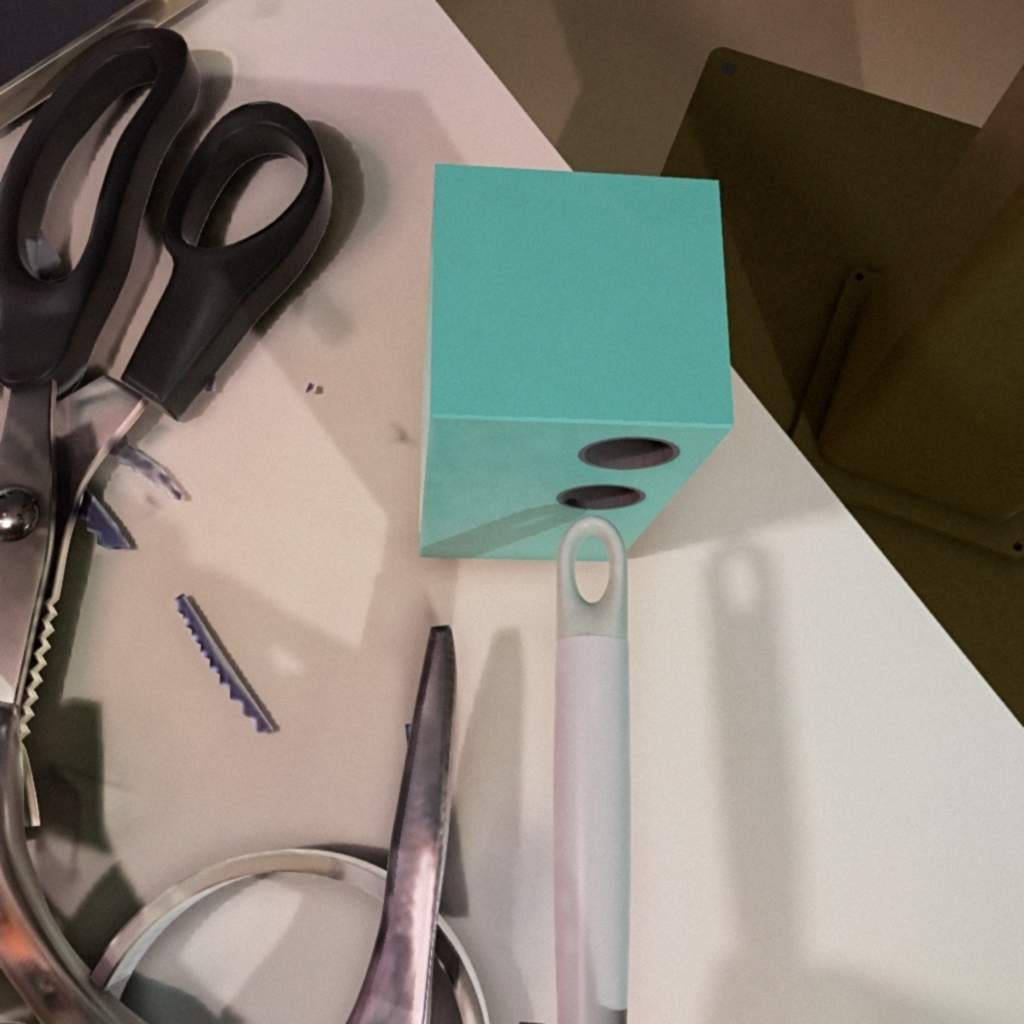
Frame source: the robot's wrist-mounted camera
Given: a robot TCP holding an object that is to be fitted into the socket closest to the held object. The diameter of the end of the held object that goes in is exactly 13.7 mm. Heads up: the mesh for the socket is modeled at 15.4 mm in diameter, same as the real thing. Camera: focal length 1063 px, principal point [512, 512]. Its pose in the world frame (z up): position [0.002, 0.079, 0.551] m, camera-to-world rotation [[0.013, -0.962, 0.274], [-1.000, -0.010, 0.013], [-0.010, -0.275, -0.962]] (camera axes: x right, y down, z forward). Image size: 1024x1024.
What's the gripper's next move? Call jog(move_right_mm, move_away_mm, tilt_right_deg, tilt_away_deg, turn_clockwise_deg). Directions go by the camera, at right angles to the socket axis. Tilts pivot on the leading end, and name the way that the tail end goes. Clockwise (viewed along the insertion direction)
jog(1.8, -0.3, 1, 4, 0)
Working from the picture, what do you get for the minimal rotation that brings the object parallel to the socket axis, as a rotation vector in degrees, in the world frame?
[0, -4, 1]
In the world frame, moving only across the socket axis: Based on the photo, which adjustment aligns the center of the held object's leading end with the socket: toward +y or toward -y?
-y
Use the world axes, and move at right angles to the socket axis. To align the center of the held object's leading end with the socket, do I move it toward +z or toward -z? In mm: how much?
+z, 0.5 mm
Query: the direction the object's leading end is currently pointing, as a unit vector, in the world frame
[1.00, -0.01, -0.06]
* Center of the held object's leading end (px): [592, 517]
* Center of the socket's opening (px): [600, 497]
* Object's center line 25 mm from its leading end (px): [592, 644]
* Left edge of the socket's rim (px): [560, 498]
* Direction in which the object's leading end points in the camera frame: [0.02, -0.94, 0.33]
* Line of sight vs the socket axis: 73 deg
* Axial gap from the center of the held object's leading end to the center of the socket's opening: 3.8 mm
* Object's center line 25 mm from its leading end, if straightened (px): [594, 646]
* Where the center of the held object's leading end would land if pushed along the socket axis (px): [591, 498]
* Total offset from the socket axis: 1.8 mm
